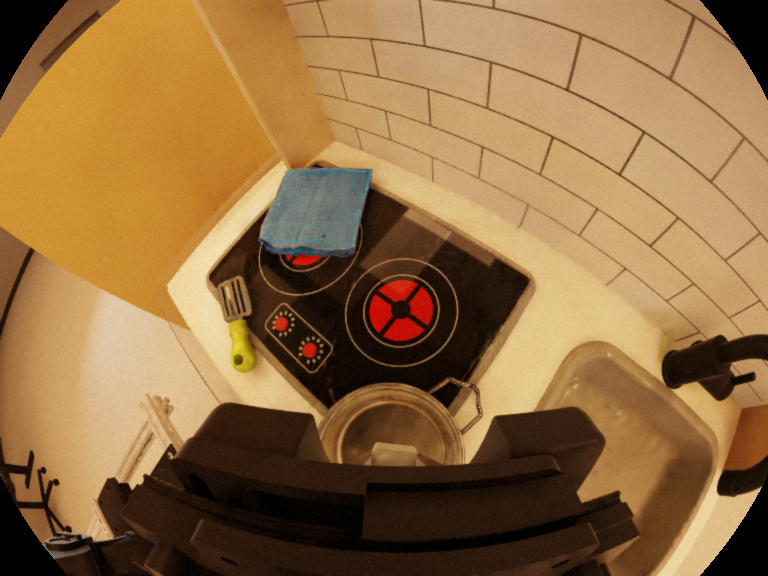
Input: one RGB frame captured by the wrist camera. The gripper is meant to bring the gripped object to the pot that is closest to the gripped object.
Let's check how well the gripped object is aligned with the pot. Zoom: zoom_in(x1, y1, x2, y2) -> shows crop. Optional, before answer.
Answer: zoom_in(220, 266, 530, 576)
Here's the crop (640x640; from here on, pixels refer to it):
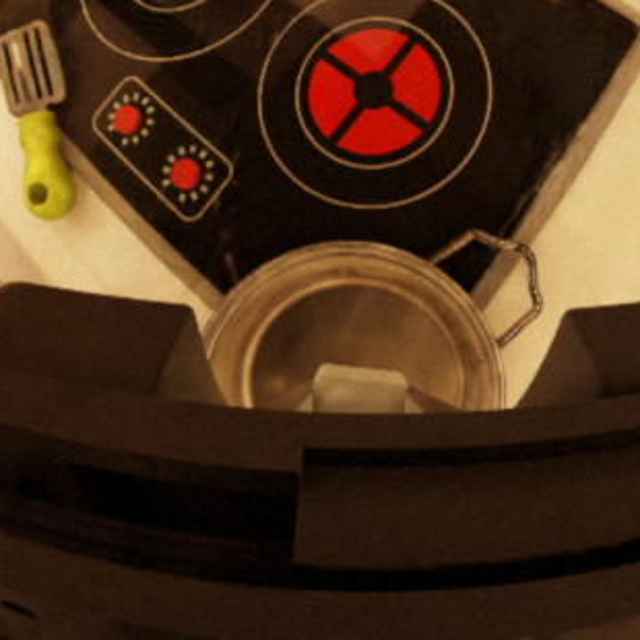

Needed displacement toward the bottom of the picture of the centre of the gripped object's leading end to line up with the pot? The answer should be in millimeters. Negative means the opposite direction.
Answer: 0.3

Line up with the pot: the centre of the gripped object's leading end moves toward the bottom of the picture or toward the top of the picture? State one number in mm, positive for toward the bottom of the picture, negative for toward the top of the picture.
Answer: 0.3

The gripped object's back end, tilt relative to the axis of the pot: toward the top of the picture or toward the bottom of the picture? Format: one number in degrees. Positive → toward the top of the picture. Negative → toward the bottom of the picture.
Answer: -2

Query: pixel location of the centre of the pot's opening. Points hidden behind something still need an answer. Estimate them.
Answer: (341, 399)

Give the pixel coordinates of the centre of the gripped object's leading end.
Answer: (357, 406)

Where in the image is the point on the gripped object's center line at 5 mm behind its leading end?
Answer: (357, 410)

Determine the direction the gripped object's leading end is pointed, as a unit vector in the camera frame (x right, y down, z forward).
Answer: [0.04, 0.36, 0.93]

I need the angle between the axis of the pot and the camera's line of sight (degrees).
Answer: 14°

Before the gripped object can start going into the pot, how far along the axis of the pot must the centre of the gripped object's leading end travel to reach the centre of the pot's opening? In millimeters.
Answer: Hard to tell from nearly end-on: probably 2 to 23 mm. A side view would settle it.

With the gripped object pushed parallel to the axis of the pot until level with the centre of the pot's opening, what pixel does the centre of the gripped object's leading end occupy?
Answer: (362, 399)
